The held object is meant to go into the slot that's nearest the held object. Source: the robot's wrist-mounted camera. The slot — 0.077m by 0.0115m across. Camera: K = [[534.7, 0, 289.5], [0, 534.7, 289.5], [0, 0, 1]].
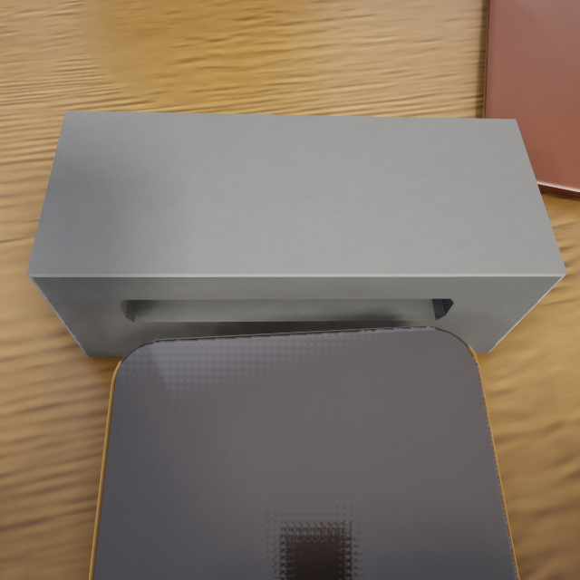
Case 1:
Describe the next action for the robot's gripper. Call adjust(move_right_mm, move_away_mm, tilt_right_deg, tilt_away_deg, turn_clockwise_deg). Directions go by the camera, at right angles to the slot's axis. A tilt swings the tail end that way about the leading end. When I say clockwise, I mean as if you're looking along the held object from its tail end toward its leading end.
adjust(-0.4, 8.4, 0, -4, 7)
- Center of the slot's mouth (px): (289, 310)
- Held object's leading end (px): (291, 336)
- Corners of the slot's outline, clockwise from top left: (117, 299), (457, 298), (441, 320), (127, 322)
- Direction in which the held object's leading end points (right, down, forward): [-0.03, -0.90, 0.42]
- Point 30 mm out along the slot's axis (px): (293, 439)
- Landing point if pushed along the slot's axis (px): (290, 293)
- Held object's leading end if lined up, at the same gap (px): (290, 352)
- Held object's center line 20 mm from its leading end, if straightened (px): (295, 431)
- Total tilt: 4°
